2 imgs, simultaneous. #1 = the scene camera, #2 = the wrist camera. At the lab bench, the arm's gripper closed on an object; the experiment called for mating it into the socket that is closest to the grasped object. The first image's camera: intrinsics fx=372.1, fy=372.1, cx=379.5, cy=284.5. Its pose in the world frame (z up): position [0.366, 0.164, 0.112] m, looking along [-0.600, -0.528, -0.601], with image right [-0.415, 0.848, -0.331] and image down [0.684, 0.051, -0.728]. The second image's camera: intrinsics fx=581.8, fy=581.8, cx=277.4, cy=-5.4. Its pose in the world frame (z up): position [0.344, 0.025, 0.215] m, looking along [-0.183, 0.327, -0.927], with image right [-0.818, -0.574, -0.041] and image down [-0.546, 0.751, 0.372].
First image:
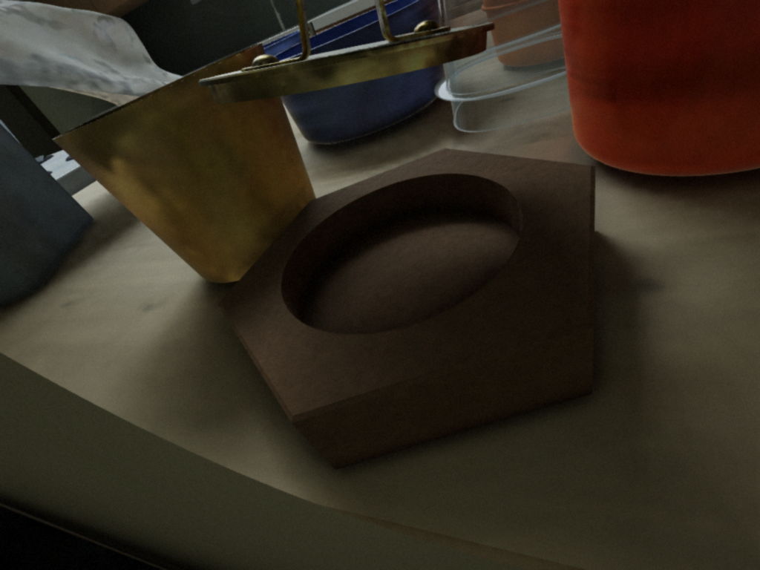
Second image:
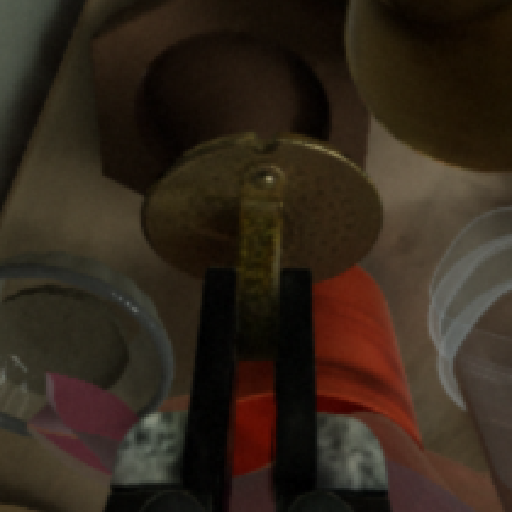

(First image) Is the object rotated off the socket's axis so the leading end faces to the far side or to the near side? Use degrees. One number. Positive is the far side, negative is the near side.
-5
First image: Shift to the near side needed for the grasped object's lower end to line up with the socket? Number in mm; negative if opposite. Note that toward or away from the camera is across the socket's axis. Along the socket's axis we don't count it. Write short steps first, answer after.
The first image: leading end at (351, 72), socket at (394, 237)
The second image: leading end at (263, 211), socket at (232, 119)
Let g be the gap along the axis, d the offset away from the first image's camera, and s the offset to the right in the first image
s ≈ 3.7 mm
In the first image it looks 35.3 mm out along the axis: 0.86 g + 0.52 d - 0.01 s = 35.3
In the second image it looks 12.2 mm across the axis (right is positive): 0.98 d + 0.18 s = 12.2
Solving: g = 34.0 mm, d = 11.8 mm
Answer: +11.8
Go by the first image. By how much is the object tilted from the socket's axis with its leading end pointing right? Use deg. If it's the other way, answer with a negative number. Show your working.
Leading end at (351, 72)
10 mm back along its center line: (341, 14)
If it were straight, that would be at (331, 17)
The difference has a component of 9.6 px right
At about 5.19 px/mm, that's 9.6 / 5.19 = 1.8 mm
Its tail end leans asin(1.8 / 10) = 10° that way, so its leading end points left
Answer: -10
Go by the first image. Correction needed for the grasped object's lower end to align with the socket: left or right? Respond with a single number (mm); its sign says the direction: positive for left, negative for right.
+3.7
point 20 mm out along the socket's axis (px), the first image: (364, 160)
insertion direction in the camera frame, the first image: [0.33, 0.73, 0.60]
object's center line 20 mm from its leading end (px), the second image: (265, 287)
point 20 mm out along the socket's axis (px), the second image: (223, 161)
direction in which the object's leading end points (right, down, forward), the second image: [-0.04, -0.54, 0.84]
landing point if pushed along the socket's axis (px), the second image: (270, 131)
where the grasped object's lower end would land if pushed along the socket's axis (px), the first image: (400, 211)
